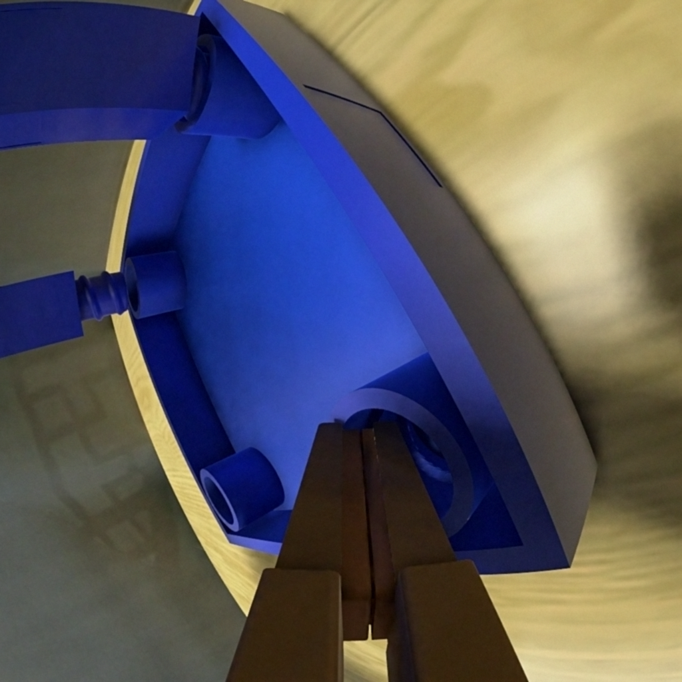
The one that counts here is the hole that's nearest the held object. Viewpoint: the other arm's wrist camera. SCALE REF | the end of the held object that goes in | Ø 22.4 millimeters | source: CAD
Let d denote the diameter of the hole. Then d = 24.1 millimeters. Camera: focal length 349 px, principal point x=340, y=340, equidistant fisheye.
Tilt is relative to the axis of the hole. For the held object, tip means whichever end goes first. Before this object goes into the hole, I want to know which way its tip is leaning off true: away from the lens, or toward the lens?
Toward the lens
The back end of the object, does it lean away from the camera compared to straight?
Yes
